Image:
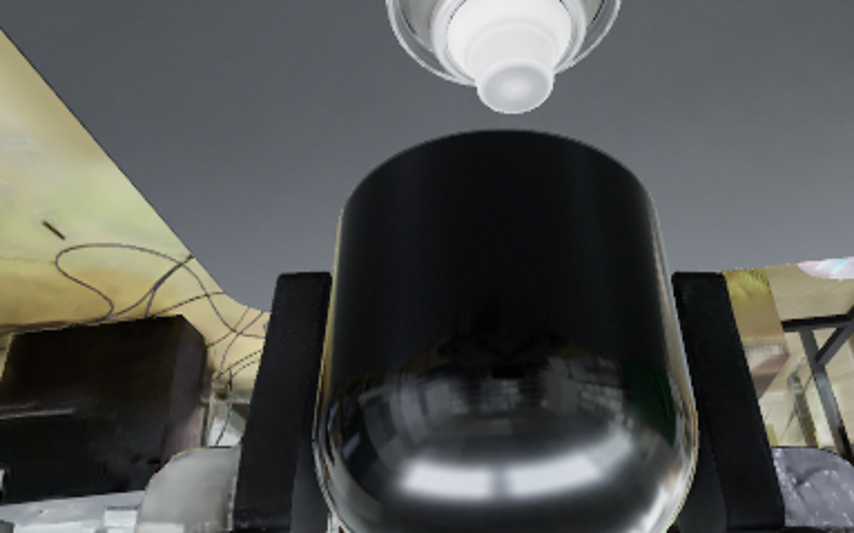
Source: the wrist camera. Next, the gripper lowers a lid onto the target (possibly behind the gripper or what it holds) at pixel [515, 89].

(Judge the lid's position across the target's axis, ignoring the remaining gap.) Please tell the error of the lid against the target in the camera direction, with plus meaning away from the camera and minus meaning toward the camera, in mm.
-4.0 mm

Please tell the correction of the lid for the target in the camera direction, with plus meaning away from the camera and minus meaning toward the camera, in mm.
+4.0 mm

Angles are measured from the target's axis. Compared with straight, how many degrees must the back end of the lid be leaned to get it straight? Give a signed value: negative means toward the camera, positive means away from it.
+7.4°

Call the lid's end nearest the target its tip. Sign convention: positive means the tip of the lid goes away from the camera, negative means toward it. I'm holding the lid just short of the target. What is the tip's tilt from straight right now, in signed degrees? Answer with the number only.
7.4

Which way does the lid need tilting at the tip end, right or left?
Left

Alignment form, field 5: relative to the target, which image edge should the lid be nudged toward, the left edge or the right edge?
Right edge

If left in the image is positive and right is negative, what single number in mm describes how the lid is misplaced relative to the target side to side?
+6.3 mm
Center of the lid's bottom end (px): [498, 246]
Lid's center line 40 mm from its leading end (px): [505, 478]
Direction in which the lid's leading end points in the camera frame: [-0.01, -0.80, 0.60]
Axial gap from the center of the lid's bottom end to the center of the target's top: 38.0 mm
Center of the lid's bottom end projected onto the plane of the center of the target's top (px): [482, 79]
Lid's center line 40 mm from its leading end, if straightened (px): [521, 489]
